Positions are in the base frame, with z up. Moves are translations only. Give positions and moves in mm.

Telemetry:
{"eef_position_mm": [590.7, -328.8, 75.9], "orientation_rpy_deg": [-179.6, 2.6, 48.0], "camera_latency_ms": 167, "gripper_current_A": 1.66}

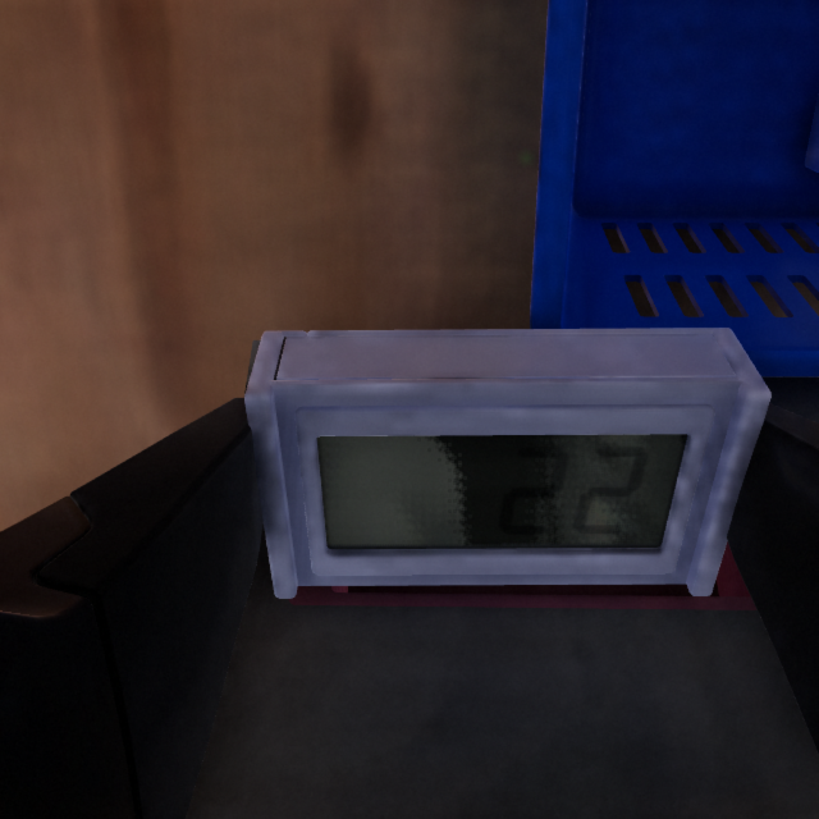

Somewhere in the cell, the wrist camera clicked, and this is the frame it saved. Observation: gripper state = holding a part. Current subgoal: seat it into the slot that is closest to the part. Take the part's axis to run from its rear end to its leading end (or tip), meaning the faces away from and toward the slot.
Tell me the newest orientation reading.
[-179.6, 2.6, 48.0]
